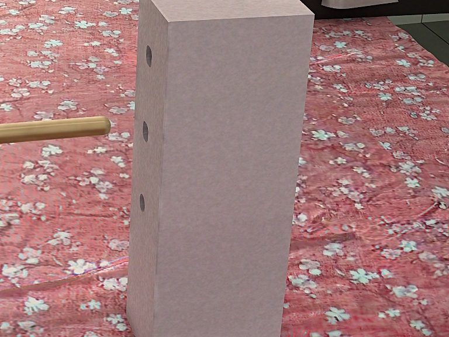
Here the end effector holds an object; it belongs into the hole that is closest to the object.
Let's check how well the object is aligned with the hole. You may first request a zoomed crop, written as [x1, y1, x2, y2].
[40, 40, 180, 180]
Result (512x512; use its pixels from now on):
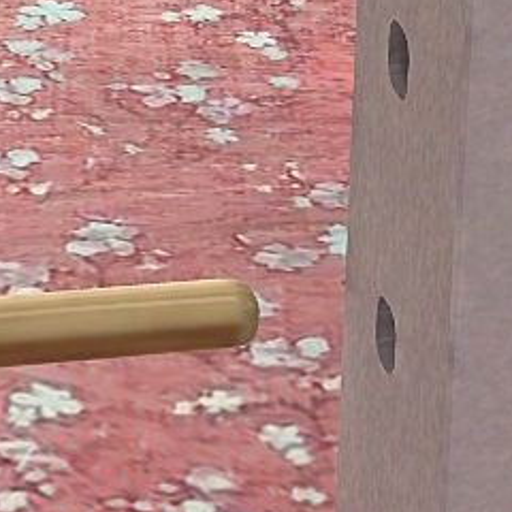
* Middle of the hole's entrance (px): (385, 336)
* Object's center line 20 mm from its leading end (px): (72, 325)
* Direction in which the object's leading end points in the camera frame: [0.94, -0.09, 0.33]
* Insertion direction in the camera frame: [0.95, -0.08, 0.31]
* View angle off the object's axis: 76°
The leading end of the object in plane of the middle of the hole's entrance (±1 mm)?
No
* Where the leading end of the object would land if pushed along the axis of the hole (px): (387, 301)
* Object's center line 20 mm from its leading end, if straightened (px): (71, 324)
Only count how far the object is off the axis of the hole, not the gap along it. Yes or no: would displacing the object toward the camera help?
No
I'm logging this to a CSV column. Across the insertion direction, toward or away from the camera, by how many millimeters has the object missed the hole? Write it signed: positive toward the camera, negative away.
2
